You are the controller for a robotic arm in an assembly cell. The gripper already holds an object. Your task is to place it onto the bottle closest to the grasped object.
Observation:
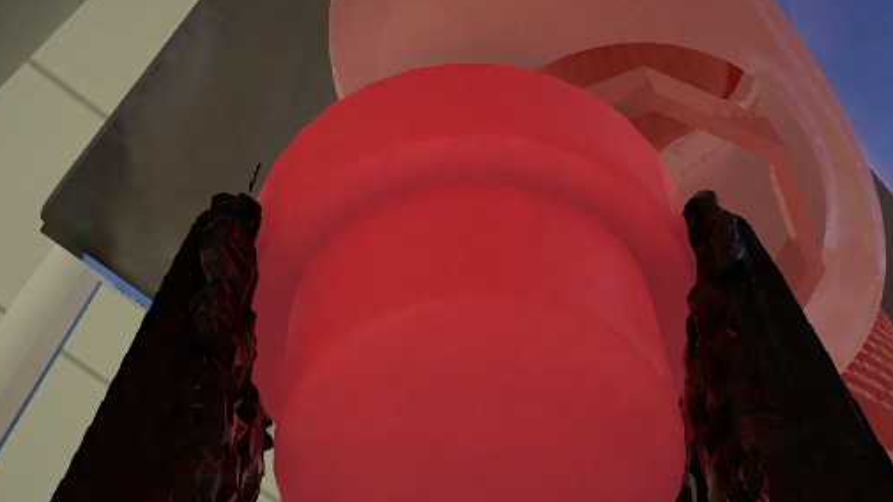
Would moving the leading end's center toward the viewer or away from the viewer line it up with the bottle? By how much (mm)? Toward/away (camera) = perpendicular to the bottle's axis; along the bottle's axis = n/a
3.9 mm away
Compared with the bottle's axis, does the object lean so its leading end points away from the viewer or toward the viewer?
toward
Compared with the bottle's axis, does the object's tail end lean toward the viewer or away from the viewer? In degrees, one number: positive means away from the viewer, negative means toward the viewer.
+7
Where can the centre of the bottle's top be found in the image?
[641, 265]
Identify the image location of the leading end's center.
[466, 265]
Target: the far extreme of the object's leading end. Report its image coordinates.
[498, 440]
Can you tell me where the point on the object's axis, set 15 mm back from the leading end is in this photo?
[472, 370]
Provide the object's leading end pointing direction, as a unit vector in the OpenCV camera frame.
[0.02, -0.48, 0.88]
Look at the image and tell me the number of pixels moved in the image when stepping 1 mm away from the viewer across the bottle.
10.7
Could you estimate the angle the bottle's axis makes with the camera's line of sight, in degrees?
25
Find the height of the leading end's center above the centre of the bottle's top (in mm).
3.6
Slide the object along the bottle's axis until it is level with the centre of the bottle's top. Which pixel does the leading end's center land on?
[466, 248]
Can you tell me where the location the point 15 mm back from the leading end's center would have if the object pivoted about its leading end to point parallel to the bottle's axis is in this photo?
[467, 348]
